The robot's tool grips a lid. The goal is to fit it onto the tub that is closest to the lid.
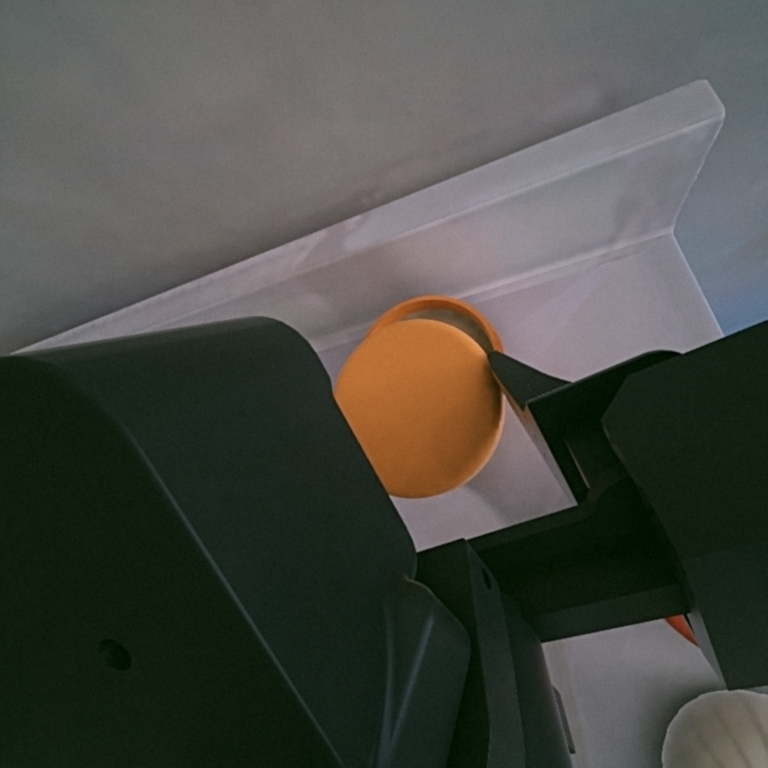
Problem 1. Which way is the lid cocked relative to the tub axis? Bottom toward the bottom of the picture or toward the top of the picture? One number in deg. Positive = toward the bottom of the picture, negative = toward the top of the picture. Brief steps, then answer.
Bottom at [416, 408]
10 mm back along its center line: [407, 405]
If it were straight, that would be at [410, 403]
The difference has a component of 1.8 px toward the bottom of the picture
At about 2.4 px/mm, that's 1.8 / 2.4 = 0.8 mm
Its tail end leans asin(0.8 / 10) = 5° that way, so its bottom points toward the top of the picture
So: -5
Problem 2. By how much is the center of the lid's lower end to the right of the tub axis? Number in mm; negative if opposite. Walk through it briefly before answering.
Bottom at [416, 408], tub at [423, 361]
Gap along the axis ≈ 7.1 mm
Pushed straight on, it lands at [420, 411]
Its miss has a component of 4.5 px left
Scale that way ≈ 2.17 px/mm
Offset = 4.5 / 2.17 = 2.1 mm
So: -2.1
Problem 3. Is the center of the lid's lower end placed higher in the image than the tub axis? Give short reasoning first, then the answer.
Bottom at [416, 408], tub at [423, 361]
Gap along the axis ≈ 7.1 mm
Pushed straight on, it lands at [420, 411]
Its miss has a component of 49.7 px toward the bottom of the picture
Scale that way ≈ 2.12 px/mm
Offset = 49.7 / 2.12 = 23.4 mm
So: No
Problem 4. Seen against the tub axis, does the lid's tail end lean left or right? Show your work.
Bottom at [416, 408]
10 mm back along its center line: [407, 405]
If it were straight, that would be at [410, 403]
The difference has a component of 2.6 px left
At about 2.39 px/mm, that's 2.6 / 2.39 = 1.1 mm
Its tail end leans asin(1.1 / 10) = 6° that way, so its bottom points right
So: Left
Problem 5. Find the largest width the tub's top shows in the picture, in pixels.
147
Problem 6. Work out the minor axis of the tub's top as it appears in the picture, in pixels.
133
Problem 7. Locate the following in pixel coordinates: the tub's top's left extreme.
[355, 369]
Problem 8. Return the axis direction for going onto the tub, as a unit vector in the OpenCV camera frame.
[0.33, 0.27, 0.90]
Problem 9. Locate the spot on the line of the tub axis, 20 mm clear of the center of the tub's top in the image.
[412, 346]
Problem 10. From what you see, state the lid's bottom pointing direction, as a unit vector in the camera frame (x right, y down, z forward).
[0.43, 0.19, 0.88]
